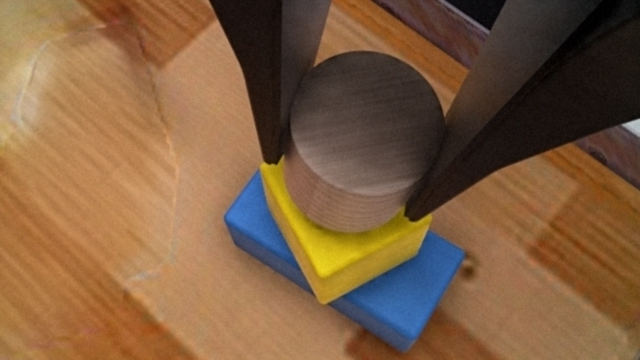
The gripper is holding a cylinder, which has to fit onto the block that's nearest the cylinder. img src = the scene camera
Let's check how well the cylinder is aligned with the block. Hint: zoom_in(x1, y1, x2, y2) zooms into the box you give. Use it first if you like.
zoom_in(140, 0, 490, 350)
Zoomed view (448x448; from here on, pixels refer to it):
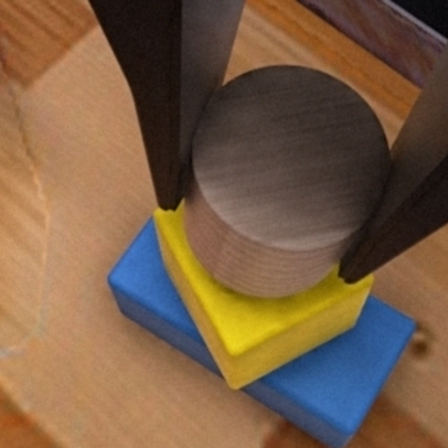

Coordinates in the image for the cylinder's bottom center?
(266, 217)

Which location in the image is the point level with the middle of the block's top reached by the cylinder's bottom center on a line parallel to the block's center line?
(265, 230)

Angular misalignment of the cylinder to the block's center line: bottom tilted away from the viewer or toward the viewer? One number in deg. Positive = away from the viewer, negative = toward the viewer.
+3.2

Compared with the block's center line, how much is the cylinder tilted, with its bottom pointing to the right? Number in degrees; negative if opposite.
-6.3

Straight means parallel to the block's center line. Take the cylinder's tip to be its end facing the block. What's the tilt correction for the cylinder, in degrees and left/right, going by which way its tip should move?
6.3° right

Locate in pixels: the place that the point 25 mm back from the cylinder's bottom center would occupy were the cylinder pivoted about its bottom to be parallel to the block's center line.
(271, 154)

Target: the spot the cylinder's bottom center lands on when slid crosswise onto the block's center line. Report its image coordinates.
(262, 230)

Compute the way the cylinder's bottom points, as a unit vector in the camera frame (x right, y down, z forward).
[-0.10, 0.32, 0.94]

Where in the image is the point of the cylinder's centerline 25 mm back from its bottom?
(288, 163)

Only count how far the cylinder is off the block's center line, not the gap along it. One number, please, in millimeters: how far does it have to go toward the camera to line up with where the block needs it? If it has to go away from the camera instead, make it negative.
+2.8 mm

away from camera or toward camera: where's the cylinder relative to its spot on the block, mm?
away from camera, 2.8 mm

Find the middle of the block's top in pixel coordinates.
(262, 243)
